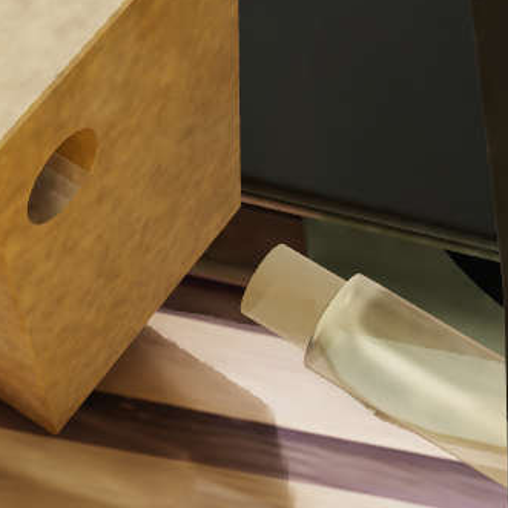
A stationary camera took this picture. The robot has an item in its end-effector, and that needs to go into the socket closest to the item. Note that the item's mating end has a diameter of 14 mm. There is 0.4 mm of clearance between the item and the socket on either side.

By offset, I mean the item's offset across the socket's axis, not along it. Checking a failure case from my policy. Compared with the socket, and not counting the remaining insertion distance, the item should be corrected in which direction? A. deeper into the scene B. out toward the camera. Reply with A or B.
B
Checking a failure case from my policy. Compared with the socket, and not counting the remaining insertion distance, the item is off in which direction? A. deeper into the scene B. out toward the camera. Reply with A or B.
A
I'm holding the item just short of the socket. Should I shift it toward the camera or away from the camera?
I should shift it toward the camera.
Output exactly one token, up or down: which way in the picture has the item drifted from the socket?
up
